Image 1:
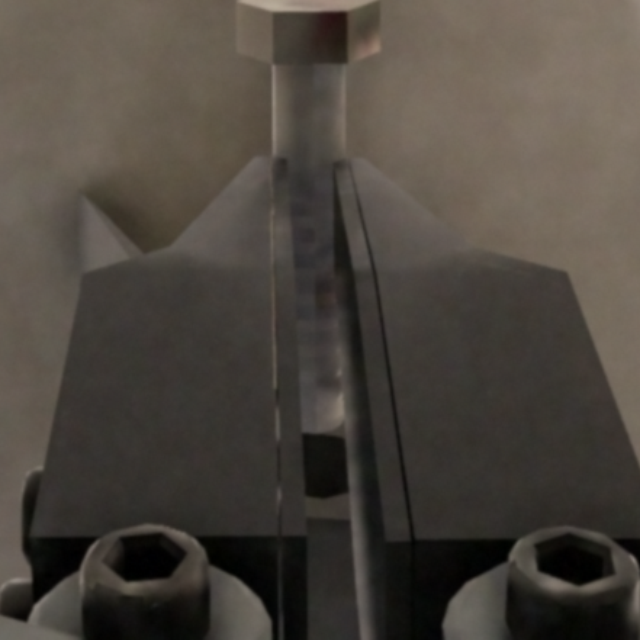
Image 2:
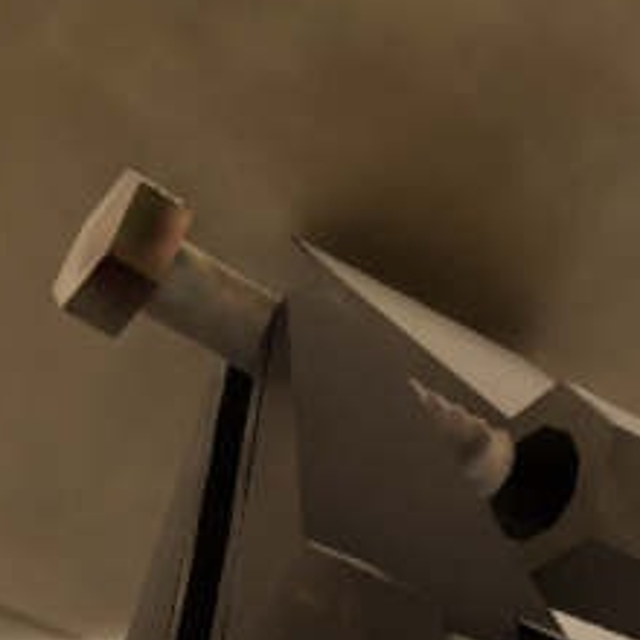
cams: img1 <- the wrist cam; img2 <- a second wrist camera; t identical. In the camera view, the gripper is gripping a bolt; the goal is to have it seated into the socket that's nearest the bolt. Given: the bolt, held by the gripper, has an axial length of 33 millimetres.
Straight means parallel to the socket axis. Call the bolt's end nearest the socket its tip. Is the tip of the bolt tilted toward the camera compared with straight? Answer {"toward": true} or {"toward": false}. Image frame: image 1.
{"toward": true}
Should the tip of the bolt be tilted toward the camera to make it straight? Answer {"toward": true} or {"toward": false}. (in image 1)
{"toward": false}
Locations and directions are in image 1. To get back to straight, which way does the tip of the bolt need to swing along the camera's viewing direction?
Away from the camera
